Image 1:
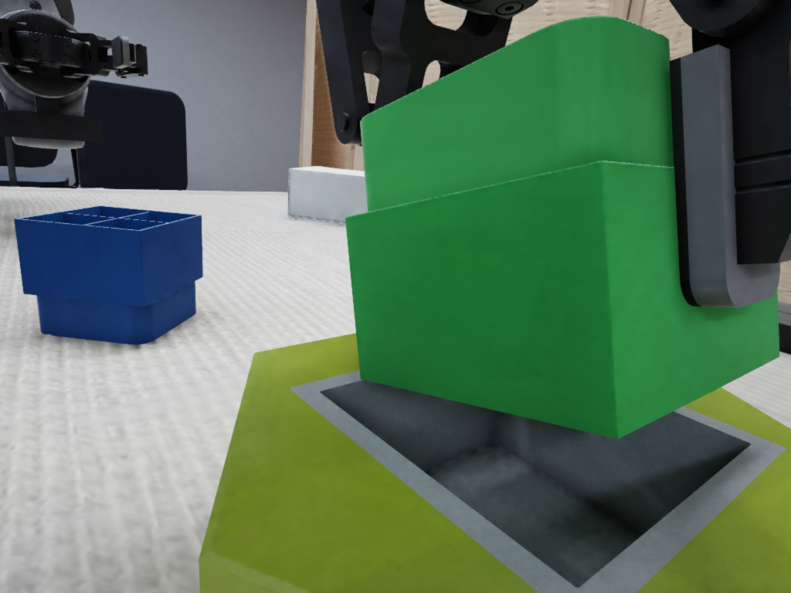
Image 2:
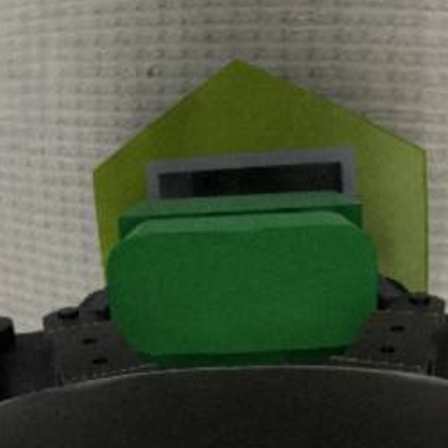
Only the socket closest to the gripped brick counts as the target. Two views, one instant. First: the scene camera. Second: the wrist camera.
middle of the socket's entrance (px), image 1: [528, 416]
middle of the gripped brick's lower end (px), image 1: [558, 368]
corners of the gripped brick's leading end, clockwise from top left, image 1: [359, 378], [532, 336], [780, 356], [618, 439]
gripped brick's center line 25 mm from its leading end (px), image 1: [551, 253]
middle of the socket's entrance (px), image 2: [251, 260]
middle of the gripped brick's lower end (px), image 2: [243, 288]
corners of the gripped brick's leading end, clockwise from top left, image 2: [143, 200], [334, 190], [335, 366], [159, 374]
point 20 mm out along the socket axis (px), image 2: [236, 275]
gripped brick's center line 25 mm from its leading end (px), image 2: [244, 313]
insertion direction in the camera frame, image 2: [0.29, -0.16, 0.94]
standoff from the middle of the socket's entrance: 10 mm
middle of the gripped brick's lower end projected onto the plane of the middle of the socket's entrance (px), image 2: [250, 280]
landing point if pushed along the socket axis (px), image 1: [551, 410]
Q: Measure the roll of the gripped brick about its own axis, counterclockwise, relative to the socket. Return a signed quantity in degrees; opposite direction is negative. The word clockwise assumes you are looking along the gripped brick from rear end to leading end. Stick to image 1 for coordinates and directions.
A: -1
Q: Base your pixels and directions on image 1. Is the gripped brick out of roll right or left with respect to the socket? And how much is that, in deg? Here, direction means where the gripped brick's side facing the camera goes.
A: 1° left
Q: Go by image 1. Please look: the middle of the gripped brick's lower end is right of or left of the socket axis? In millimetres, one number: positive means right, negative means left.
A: 5
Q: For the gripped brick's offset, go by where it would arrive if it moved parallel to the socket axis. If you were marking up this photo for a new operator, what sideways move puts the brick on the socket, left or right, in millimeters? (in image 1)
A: Left, 5 mm
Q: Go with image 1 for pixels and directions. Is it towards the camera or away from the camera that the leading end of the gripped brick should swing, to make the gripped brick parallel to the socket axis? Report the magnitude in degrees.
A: 9° away
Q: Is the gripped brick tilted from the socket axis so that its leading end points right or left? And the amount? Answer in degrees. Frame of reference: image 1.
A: 13° right
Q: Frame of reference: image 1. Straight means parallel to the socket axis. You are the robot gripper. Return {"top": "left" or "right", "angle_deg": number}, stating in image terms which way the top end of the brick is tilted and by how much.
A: {"top": "left", "angle_deg": 13}
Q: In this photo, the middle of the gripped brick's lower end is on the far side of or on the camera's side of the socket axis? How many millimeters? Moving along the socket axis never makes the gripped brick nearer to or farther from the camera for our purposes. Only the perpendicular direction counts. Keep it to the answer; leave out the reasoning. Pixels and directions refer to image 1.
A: 6 mm to the far side
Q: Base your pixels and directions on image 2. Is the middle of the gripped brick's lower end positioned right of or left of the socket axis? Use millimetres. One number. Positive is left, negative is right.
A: 0
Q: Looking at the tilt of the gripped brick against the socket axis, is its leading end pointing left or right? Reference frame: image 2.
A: left
